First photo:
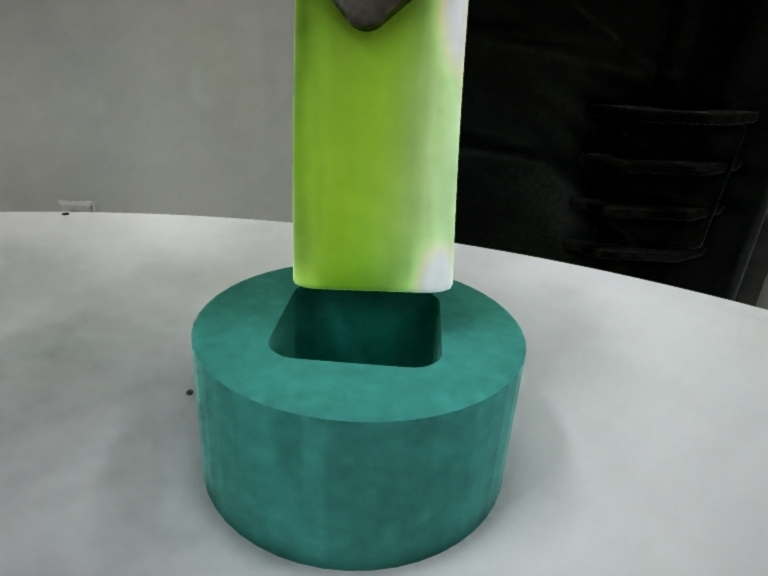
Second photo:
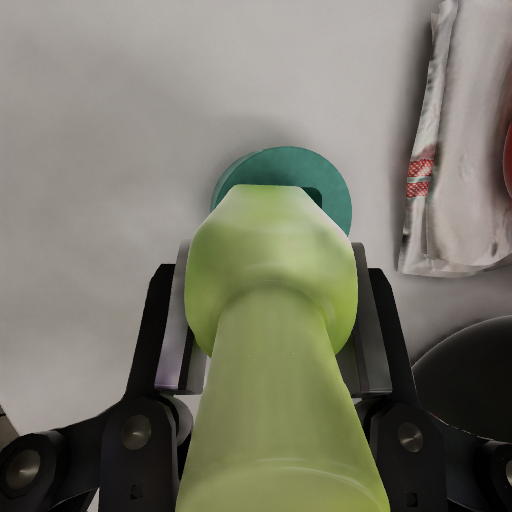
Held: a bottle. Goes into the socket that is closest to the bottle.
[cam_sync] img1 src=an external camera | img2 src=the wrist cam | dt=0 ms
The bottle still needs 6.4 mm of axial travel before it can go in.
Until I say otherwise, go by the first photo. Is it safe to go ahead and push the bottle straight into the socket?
No. Tilt the bottle's back end 2° right and 12° toward the camera, pivoting on its leading end. Shift the bottle 3.3 mm left and 11.9 mm toward the camera. Then push it straight in.
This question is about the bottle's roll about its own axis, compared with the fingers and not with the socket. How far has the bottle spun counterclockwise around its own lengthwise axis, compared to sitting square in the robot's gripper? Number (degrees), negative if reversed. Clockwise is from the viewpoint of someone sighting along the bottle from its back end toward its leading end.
0
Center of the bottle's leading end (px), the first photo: (377, 276)
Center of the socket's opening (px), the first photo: (361, 319)
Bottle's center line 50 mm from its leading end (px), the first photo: (381, 66)
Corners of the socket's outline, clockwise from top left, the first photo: (299, 280), (438, 291), (444, 371), (260, 355)
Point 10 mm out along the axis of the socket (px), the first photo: (363, 280)
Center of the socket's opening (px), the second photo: (285, 223)
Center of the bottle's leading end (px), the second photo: (266, 222)
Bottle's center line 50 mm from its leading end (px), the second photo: (269, 261)
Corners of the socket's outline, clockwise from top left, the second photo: (248, 188), (323, 186), (318, 254), (249, 259)
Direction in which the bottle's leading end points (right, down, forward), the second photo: [0.02, -0.37, 0.93]
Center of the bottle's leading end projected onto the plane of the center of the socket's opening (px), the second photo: (263, 219)
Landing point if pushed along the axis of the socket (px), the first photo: (376, 299)
